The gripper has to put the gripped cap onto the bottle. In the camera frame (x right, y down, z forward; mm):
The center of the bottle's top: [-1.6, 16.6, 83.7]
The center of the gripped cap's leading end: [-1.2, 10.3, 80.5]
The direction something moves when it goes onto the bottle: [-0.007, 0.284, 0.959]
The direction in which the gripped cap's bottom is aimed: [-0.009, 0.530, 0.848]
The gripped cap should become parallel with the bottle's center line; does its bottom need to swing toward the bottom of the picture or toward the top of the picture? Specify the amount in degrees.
up, 16°
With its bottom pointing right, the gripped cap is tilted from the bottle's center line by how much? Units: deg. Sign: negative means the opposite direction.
0
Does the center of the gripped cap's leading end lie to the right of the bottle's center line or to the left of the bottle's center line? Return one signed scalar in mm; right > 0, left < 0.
0
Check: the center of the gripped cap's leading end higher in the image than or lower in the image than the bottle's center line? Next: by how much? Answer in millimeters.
higher, 5 mm
